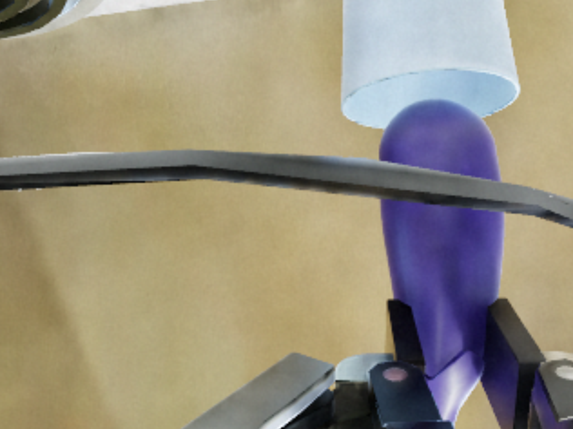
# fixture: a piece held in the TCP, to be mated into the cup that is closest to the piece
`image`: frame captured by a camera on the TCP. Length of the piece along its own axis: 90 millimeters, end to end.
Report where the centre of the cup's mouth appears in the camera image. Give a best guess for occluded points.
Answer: [429, 103]
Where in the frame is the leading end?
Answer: [431, 99]
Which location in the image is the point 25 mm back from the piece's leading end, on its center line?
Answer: [438, 195]
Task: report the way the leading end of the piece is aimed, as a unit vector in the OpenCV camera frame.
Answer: [-0.07, -1.00, 0.03]
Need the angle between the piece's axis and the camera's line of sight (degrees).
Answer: 75°
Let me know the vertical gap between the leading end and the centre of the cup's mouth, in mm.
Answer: 3 mm
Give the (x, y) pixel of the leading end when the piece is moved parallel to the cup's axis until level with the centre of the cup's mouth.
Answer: [430, 90]
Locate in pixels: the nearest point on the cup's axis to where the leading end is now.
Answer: [429, 112]
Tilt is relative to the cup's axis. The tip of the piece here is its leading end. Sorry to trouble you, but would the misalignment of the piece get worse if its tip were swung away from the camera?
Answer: No
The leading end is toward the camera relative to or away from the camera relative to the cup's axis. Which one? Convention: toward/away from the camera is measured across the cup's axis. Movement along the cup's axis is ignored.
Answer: toward
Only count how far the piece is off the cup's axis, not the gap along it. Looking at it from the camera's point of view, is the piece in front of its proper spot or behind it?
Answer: front
